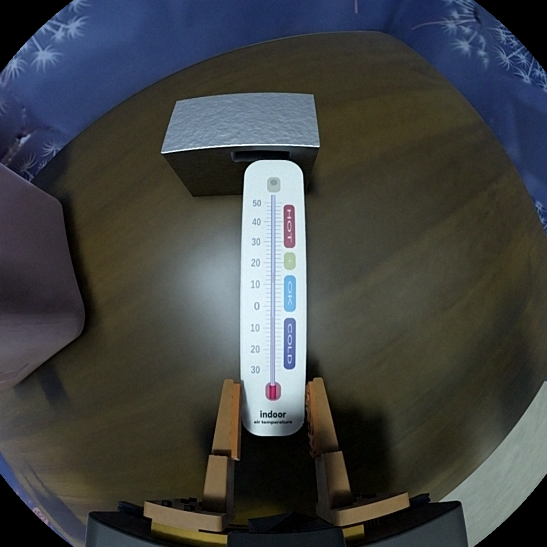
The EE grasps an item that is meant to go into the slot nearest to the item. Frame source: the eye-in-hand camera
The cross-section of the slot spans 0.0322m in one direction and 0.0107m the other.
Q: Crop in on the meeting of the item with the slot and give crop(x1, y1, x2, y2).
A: crop(150, 130, 420, 400)
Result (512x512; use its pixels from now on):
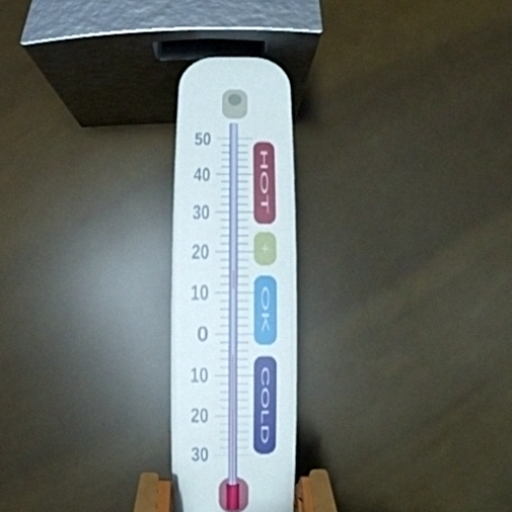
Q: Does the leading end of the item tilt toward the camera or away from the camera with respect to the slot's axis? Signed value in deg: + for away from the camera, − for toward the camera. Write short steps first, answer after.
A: If it were straight, the item would be seen about 56° from end-on
It's seen about 56° from end-on
Its back end leans 56 - 56 = 0°
=> 0
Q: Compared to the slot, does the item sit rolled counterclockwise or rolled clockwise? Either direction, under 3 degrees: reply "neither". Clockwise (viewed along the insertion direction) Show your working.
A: Across its leading end, its midline runs from (198, 64) to (270, 64)
Matched to the slot, that would run from (198, 64) to (270, 64)
So it's rolled about 0°
=> neither
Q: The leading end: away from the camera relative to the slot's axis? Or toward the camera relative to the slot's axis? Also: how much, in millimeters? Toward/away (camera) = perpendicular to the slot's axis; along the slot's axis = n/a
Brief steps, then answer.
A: Leading end at (234, 63), slot at (210, 49)
Gap along the axis ≈ 2.8 mm
Pushed straight in, it lands at (234, 56)
Its miss has a component of 6.7 px away from the camera
Scale that way ≈ 1.91 px/mm
Offset = 6.7 / 1.91 = 3.5 mm
=> away, 3.5 mm
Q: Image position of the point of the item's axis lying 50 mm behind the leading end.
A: (234, 229)
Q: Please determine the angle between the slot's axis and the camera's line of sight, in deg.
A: 54 degrees
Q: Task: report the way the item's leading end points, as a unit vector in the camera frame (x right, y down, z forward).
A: [0.00, -0.99, 0.12]
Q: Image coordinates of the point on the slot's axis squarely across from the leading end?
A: (209, 56)
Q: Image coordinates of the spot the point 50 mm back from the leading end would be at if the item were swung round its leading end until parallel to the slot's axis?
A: (233, 229)
